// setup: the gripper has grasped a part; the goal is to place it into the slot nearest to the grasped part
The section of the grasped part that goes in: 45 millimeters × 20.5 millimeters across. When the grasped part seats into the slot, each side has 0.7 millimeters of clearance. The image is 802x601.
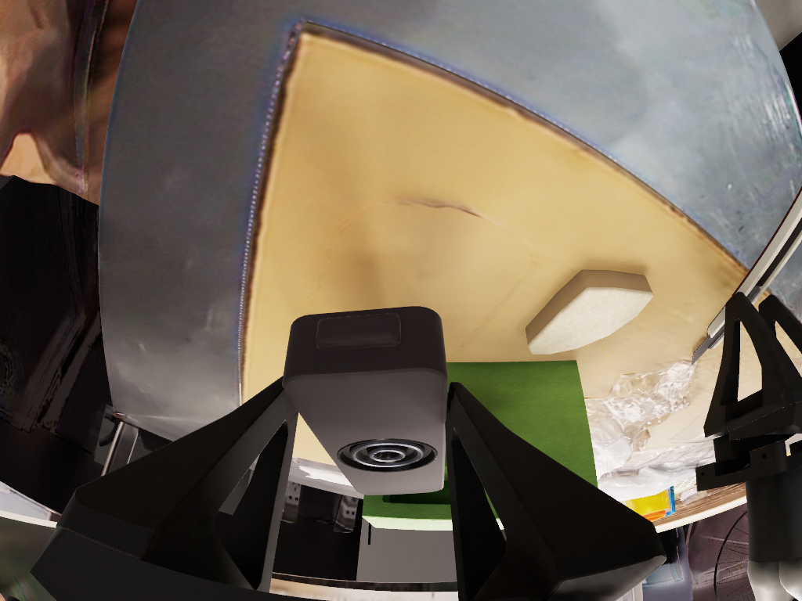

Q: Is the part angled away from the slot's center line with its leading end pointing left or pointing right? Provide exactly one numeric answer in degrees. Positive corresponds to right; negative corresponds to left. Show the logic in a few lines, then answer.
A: Leading end at [400, 477]
50 mm back along its center line: [390, 446]
If it were straight, that would be at [391, 448]
The difference has a component of 1.4 px left
At about 2.39 px/mm, that's 1.4 / 2.39 = 0.6 mm
Its back end leans asin(0.6 / 50) = 1° that way, so its leading end points right
=> +1
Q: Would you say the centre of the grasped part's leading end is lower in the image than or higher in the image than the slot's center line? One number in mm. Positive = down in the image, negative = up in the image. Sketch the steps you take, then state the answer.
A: Leading end at [400, 477], slot at [426, 484]
Gap along the axis ≈ 3.7 mm
Pushed straight in, it lands at [401, 478]
Its miss has a component of 6.7 px up in the image
Scale that way ≈ 1.74 px/mm
Offset = 6.7 / 1.74 = 3.9 mm
=> -3.9
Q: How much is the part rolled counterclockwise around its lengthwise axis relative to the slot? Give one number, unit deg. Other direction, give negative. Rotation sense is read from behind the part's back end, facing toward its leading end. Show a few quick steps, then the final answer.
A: Across its leading end, its midline runs from [365, 478] to [435, 474]
Matched to the slot, that would run from [366, 475] to [435, 477]
So it's rolled about 6° counterclockwise
=> +6
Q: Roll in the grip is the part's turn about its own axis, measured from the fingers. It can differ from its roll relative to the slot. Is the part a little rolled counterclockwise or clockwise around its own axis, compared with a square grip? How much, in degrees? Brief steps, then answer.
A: Across its leading end, its midline runs from [365, 478] to [435, 474]
Square in the fingers, that would run from [365, 477] to [435, 476]
So it's rolled about 3° counterclockwise
=> Counterclockwise, 3 degrees
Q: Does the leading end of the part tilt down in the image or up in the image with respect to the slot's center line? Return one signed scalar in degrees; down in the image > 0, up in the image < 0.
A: +1
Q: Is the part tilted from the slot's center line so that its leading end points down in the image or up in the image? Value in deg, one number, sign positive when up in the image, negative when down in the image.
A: -1
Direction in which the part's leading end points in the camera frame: [0.09, 0.66, 0.74]
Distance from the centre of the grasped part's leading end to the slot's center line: 14.0 mm
